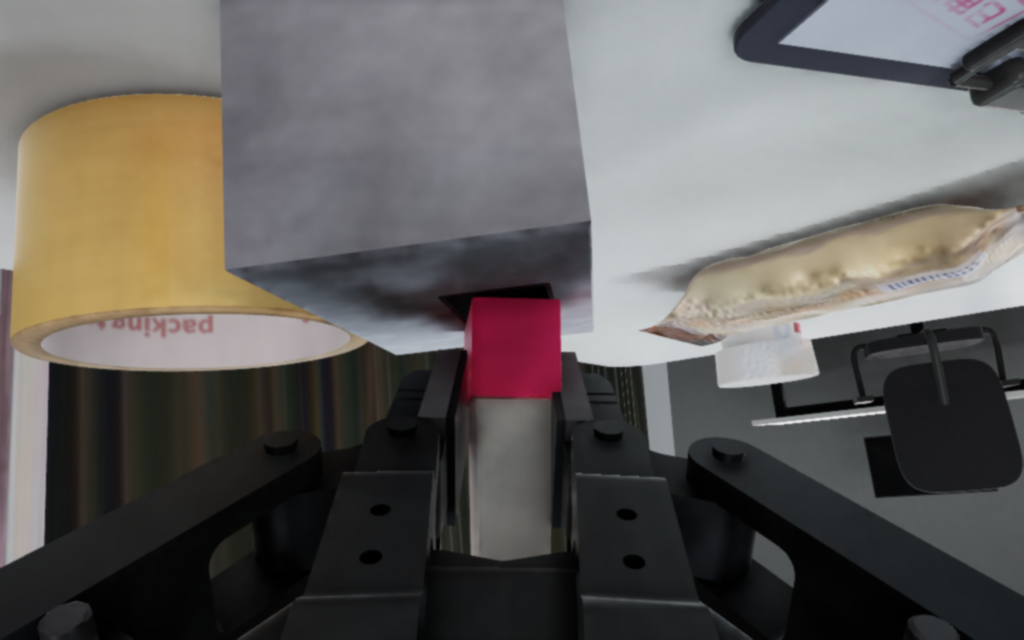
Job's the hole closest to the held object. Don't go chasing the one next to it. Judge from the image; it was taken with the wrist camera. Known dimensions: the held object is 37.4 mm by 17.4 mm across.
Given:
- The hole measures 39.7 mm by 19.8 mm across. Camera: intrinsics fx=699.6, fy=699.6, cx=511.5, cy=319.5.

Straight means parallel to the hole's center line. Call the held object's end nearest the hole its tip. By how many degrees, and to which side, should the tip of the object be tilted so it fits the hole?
6° to the left
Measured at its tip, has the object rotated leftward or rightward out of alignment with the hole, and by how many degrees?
Rightward, 6°
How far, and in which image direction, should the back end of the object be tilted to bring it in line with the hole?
6° to the right
